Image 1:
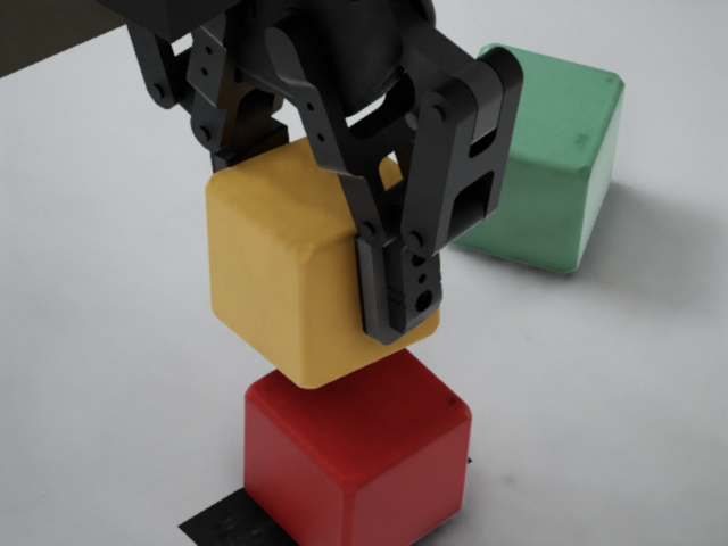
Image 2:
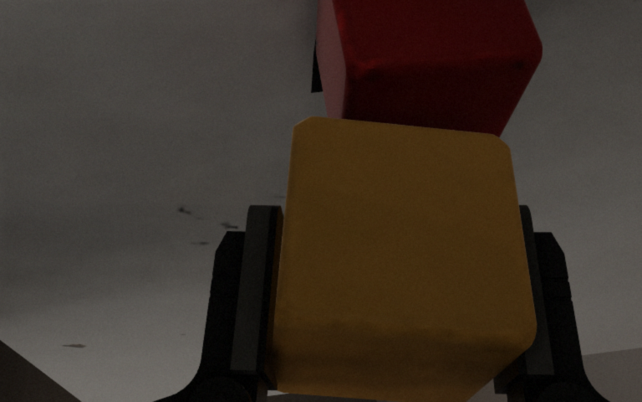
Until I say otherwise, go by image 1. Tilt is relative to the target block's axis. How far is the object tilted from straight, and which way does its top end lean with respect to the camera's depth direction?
12 degrees, top end away from the camera
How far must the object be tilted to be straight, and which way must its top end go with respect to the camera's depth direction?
12 degrees, top end toward the camera
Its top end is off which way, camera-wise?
Away from the camera.
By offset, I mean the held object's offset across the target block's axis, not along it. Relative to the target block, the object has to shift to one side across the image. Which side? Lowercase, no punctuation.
right
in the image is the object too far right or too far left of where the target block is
too far left
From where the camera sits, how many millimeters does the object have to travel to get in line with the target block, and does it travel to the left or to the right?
11 mm, to the right
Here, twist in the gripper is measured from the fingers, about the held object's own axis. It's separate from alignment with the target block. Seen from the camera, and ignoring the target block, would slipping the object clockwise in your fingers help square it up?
No
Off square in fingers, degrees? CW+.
+8°
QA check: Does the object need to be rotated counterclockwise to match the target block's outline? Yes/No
Yes
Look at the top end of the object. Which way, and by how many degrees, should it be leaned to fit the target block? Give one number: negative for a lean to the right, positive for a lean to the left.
-3°
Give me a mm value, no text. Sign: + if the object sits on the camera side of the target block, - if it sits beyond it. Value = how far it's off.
-12
